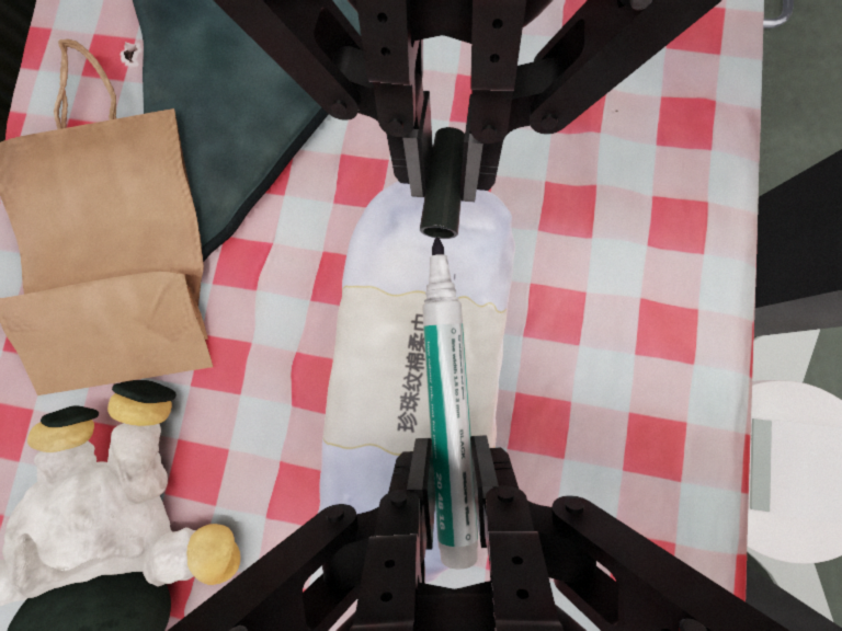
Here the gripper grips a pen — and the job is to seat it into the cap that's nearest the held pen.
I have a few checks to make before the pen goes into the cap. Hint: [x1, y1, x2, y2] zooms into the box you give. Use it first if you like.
[390, 200, 500, 310]
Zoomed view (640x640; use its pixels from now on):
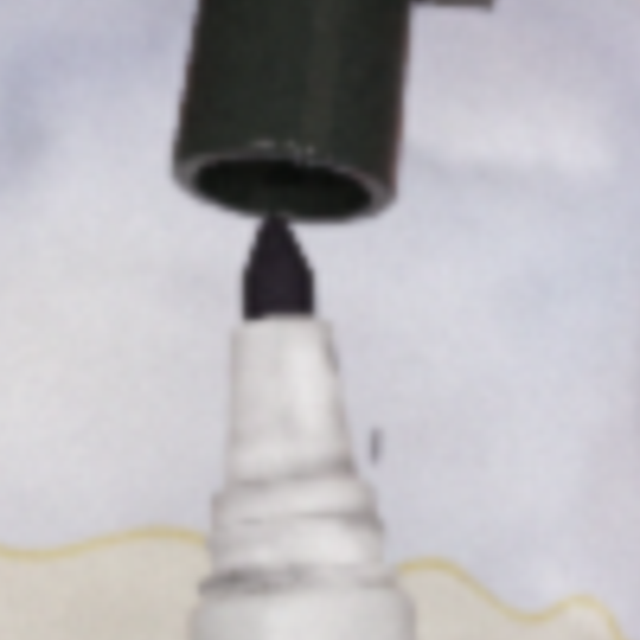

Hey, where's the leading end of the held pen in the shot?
(273, 219)

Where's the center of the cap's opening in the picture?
(282, 189)

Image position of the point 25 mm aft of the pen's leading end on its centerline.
(298, 576)

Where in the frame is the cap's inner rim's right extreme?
(371, 199)

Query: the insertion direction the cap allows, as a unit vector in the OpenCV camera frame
[0.12, -0.99, 0.12]

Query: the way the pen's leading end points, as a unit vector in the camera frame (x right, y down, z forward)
[-0.07, -1.00, 0.06]

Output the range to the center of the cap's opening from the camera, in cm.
18.2 cm

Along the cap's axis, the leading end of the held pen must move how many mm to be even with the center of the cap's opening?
3.6 mm

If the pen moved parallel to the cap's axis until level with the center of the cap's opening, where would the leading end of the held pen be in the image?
(279, 170)

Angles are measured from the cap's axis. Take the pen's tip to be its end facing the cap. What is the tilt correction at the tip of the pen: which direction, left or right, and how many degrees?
Right, 11°

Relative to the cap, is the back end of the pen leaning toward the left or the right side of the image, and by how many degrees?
Toward the right side, 11 degrees

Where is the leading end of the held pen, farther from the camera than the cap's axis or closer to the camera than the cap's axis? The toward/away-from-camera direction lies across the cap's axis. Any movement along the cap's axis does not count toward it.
Closer

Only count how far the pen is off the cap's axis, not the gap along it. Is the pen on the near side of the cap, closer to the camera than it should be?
Yes

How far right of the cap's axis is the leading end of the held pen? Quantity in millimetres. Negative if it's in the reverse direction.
-0.4
